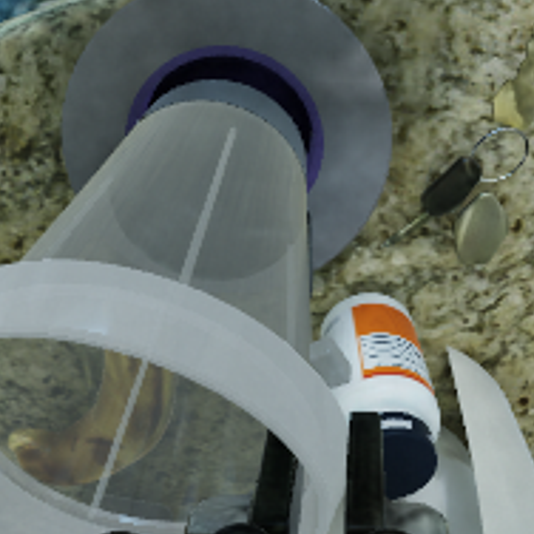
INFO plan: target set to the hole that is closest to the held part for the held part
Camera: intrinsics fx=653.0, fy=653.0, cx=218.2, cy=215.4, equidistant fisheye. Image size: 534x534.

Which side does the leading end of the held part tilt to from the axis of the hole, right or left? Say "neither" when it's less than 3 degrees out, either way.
neither
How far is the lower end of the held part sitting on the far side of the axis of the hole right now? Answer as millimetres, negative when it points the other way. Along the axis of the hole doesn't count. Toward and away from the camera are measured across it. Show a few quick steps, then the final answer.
Leading end at (219, 160), hole at (223, 145)
Gap along the axis ≈ 8.1 mm
Pushed straight in, it lands at (221, 154)
Its miss has a component of 10.0 px away from the camera
Scale that way ≈ 2.29 px/mm
Offset = 10.0 / 2.29 = 4.4 mm
=> 4.4
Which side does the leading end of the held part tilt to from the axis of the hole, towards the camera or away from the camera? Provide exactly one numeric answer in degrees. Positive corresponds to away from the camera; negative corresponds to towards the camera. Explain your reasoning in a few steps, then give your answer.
Leading end at (219, 160)
50 mm back along its center line: (196, 226)
If it were straight, that would be at (205, 205)
The difference has a component of 24.0 px away from the camera
At about 2.72 px/mm, that's 24.0 / 2.72 = 8.8 mm
Its tail end leans asin(8.8 / 50) = 10° that way, so its leading end points towards the camera
=> -10
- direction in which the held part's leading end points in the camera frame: [0.16, -0.52, 0.84]
